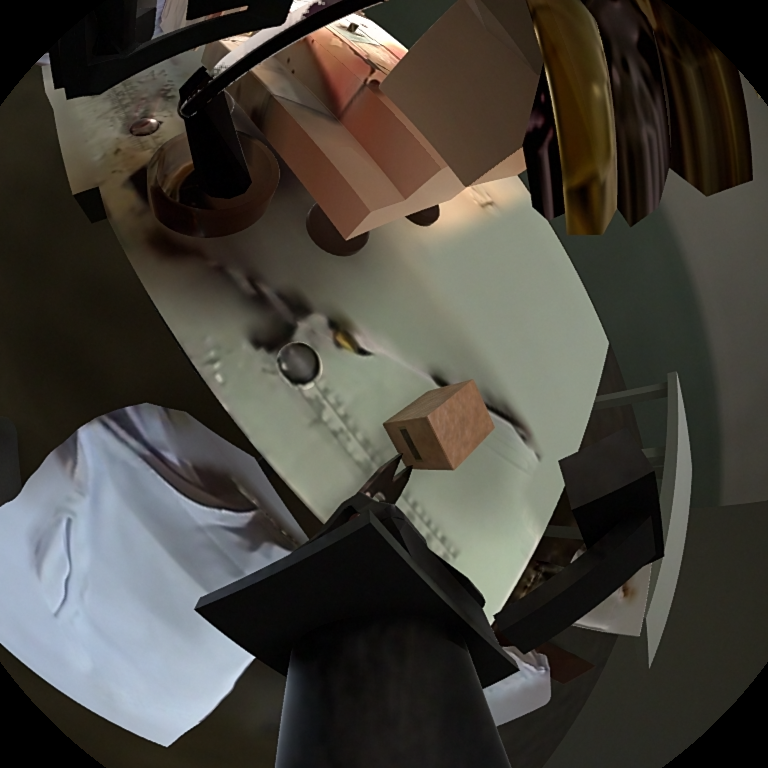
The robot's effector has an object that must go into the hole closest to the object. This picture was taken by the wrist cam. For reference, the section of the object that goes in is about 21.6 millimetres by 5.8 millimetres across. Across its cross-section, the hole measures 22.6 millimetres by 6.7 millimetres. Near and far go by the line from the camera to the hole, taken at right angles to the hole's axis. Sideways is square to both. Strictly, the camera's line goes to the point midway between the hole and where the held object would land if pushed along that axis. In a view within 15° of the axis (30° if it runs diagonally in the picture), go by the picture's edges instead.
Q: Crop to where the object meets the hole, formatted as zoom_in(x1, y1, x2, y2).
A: zoom_in(340, 420, 450, 530)
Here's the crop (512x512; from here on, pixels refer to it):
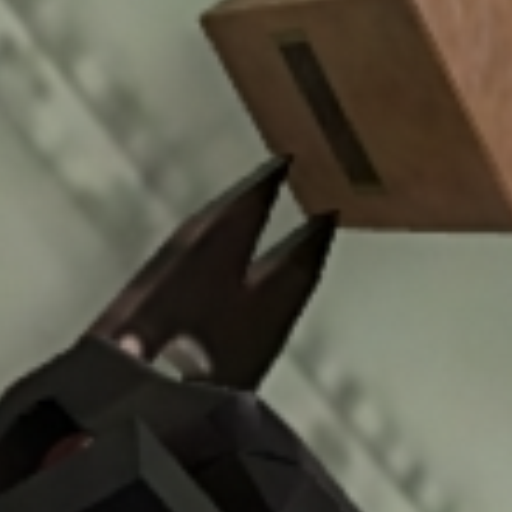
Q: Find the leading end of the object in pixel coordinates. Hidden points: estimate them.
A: [306, 183]
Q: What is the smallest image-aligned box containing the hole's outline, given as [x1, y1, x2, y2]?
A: [277, 41, 381, 184]
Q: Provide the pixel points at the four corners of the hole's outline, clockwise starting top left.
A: [277, 45], [307, 41], [381, 184], [350, 184]
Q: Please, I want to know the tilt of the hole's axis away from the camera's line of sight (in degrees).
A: 58°
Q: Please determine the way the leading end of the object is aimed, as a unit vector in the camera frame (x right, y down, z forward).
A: [0.54, -0.55, 0.64]
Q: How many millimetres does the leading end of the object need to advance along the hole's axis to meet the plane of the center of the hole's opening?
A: 2.8 mm
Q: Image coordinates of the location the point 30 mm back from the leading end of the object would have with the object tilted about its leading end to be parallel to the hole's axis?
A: [151, 310]
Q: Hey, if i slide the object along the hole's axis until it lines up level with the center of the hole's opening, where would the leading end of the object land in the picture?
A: [320, 172]
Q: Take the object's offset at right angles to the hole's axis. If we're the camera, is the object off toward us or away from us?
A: away from us
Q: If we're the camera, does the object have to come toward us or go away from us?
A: toward us
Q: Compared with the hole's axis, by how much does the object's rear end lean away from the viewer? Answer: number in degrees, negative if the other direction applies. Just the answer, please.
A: -3
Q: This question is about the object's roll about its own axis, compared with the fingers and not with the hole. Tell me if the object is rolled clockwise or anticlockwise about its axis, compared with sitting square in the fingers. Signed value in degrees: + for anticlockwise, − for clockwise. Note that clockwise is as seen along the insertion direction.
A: +2
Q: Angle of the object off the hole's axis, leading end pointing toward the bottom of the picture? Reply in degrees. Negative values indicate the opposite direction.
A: -12
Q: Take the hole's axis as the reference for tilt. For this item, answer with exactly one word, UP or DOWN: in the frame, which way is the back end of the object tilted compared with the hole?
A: DOWN
